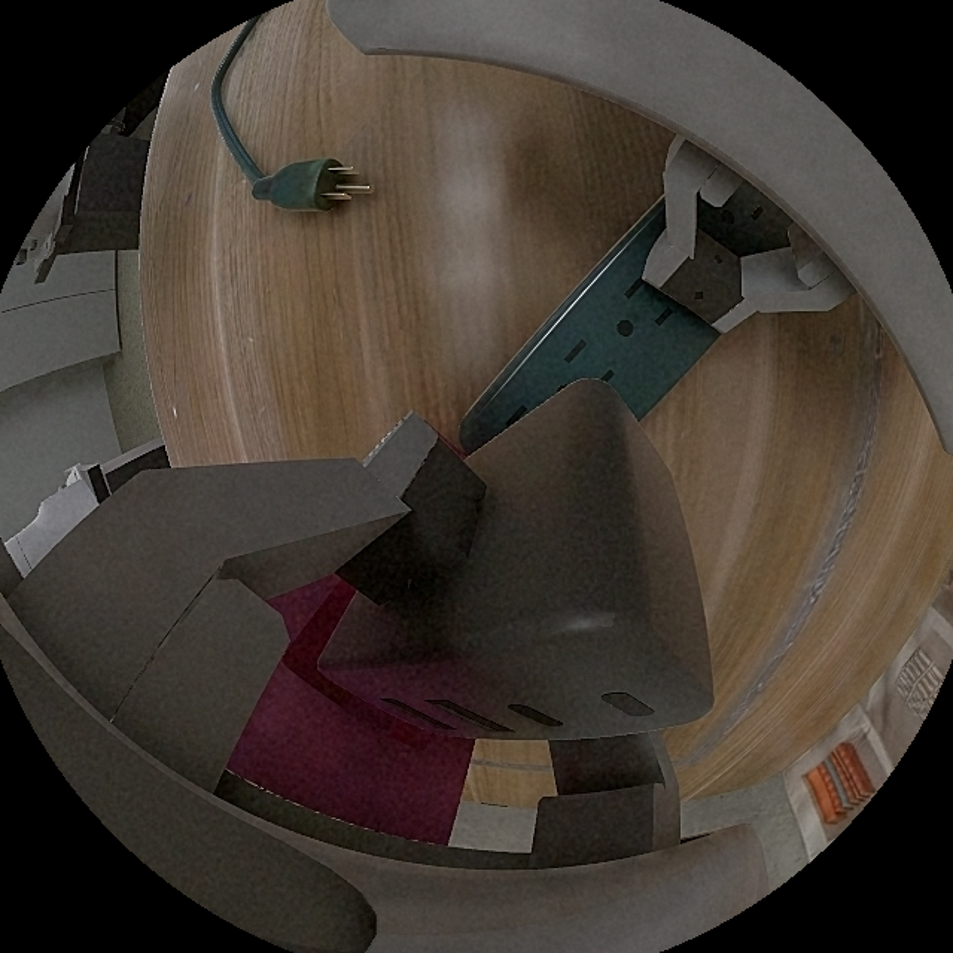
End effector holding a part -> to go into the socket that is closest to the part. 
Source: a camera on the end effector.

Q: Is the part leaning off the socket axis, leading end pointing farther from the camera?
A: Yes
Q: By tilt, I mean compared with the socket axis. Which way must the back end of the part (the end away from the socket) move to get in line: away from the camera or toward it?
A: Away from the camera
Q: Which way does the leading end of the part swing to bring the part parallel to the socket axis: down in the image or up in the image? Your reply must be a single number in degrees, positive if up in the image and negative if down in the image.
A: -12
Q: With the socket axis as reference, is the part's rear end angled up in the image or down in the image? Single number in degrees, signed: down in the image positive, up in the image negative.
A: 12
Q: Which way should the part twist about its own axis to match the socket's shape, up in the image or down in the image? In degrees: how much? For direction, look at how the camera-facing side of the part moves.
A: Up, 6°
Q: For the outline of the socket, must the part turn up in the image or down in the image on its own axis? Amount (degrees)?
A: Up, 6°
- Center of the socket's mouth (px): (396, 629)
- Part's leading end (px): (415, 615)
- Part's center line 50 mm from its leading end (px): (648, 525)
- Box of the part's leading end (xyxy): [314, 509, 482, 733]
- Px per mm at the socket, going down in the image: 4.4
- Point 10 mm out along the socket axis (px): (419, 611)
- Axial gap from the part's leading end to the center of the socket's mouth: 8.3 mm
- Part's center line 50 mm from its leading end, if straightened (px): (609, 451)
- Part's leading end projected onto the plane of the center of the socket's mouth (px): (395, 630)
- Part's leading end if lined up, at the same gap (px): (415, 614)
